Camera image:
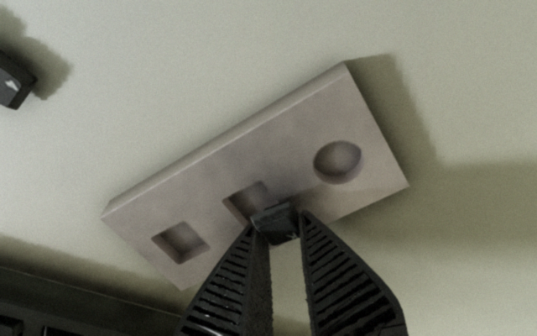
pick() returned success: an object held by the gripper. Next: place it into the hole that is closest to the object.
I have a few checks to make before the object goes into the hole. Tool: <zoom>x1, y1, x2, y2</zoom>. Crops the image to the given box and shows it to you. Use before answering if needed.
<zoom>170, 70, 400, 300</zoom>
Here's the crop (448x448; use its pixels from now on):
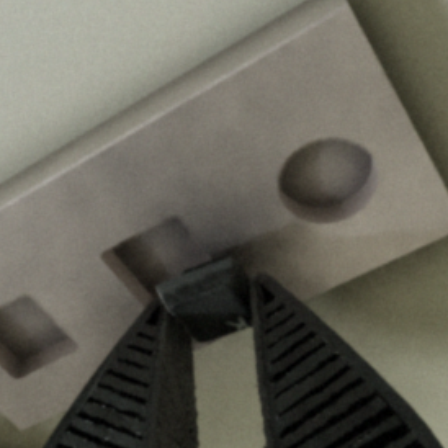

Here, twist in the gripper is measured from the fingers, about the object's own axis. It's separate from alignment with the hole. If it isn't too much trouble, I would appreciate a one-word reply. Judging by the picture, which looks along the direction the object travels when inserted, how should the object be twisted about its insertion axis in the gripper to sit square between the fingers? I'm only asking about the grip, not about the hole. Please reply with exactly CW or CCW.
CW

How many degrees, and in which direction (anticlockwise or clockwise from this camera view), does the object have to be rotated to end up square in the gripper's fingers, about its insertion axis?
9°, clockwise

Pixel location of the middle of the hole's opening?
[162, 266]

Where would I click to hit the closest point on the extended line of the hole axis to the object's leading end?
[161, 275]

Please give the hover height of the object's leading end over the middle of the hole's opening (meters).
0.0031 m

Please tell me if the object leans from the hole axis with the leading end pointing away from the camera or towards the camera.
towards

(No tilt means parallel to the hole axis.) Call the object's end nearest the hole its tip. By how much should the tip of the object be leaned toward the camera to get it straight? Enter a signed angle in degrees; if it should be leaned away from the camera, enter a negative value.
-8°

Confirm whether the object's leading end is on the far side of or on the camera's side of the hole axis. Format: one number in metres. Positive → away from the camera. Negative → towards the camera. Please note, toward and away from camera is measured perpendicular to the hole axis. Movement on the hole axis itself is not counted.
0.0004

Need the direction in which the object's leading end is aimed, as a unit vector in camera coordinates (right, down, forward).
[0.01, -0.64, 0.77]

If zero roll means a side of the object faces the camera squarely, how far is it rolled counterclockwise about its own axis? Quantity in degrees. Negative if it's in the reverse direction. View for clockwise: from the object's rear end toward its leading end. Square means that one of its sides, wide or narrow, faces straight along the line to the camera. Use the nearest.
27

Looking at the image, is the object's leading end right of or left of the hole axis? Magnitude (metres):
right, 0.0108 m

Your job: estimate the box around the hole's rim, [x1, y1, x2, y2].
[97, 213, 226, 314]

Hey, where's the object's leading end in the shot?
[213, 278]

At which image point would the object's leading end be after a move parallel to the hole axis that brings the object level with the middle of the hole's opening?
[213, 269]

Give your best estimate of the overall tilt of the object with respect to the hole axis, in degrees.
8°
